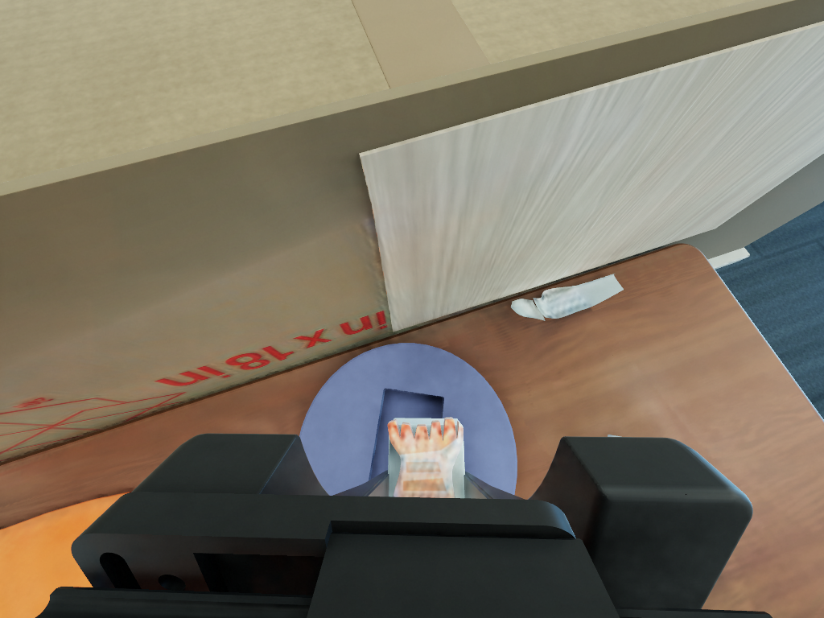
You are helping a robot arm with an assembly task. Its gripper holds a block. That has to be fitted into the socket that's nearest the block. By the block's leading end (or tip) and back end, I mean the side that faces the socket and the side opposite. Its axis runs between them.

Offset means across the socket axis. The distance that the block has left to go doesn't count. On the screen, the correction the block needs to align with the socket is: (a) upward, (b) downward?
(a) upward

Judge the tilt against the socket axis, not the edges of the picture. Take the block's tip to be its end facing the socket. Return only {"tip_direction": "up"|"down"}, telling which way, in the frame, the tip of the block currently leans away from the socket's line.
{"tip_direction": "up"}

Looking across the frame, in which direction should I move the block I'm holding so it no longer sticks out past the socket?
To the left.

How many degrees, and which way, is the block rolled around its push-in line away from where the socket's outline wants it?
8° counterclockwise.
